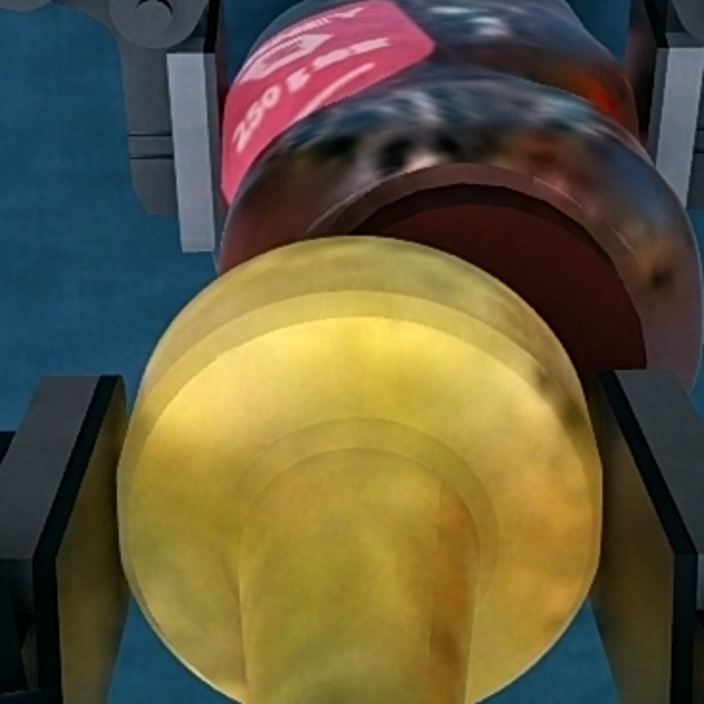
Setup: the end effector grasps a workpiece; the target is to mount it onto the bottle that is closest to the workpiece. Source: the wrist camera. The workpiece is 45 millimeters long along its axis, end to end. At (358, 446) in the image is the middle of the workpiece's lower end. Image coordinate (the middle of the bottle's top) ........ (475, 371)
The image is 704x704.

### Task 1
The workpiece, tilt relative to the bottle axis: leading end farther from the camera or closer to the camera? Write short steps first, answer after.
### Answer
Leading end at (358, 446)
30 mm back along its center line: (359, 631)
If it were straight, that would be at (367, 607)
The difference has a component of 22.7 px farther from the camera
At about 12.32 px/mm, that's 22.7 / 12.32 = 1.8 mm
Its rear end leans asin(1.8 / 30) = 3° that way, so its leading end points closer to the camera
Final answer: Closer
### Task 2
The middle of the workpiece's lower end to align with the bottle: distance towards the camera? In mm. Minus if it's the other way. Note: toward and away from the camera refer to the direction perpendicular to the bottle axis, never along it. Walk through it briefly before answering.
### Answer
Leading end at (358, 446), bottle at (475, 371)
Gap along the axis ≈ 26.8 mm
Pushed straight on, it lands at (352, 345)
Its miss has a component of 43.2 px closer to the camera
Scale that way ≈ 8.9 px/mm
Offset = 43.2 / 8.9 = 4.9 mm
Final answer: -4.9
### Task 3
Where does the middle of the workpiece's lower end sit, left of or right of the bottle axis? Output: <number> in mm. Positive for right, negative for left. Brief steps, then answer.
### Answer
Leading end at (358, 446), bottle at (475, 371)
Gap along the axis ≈ 26.8 mm
Pushed straight on, it lands at (352, 345)
Its miss has a component of 117.2 px left
Scale that way ≈ 9.4 px/mm
Offset = 117.2 / 9.4 = 12.5 mm
Final answer: -12.5
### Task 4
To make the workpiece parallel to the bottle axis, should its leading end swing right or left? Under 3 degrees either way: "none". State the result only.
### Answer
none
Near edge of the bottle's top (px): (450, 206)
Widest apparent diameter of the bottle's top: 344 px
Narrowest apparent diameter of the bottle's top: 320 px
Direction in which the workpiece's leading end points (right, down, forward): [0.02, -0.26, 0.96]
